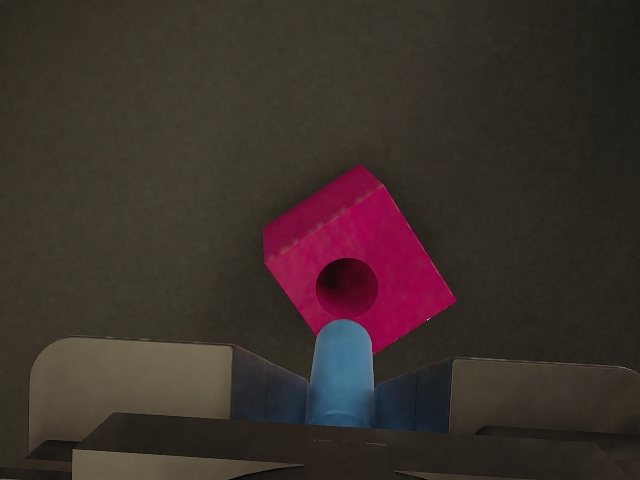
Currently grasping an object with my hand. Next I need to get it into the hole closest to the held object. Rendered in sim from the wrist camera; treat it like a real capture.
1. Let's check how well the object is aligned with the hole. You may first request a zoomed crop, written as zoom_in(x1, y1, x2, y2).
zoom_in(190, 200, 470, 480)
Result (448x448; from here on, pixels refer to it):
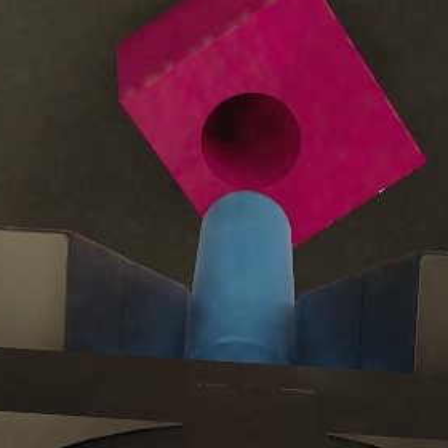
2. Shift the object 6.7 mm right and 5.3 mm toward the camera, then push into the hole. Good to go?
No. Swing the object's back end 8° right, pivoting on its leading end. Then make that move, and slide it straight in.
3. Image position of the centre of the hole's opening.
(251, 141)
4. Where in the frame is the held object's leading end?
(246, 231)
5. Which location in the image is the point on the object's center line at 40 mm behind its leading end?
(242, 349)
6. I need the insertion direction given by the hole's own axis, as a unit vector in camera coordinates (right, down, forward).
[-0.09, -0.25, 0.97]
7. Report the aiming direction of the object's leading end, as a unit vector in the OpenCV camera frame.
[0.05, -0.28, 0.96]
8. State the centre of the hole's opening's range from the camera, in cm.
22.1 cm
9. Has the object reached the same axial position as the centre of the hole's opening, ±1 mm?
no
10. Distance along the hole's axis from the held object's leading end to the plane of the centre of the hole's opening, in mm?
28.9 mm
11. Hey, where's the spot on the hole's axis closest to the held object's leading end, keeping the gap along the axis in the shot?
(272, 192)
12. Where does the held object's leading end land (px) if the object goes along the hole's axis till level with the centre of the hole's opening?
(228, 175)
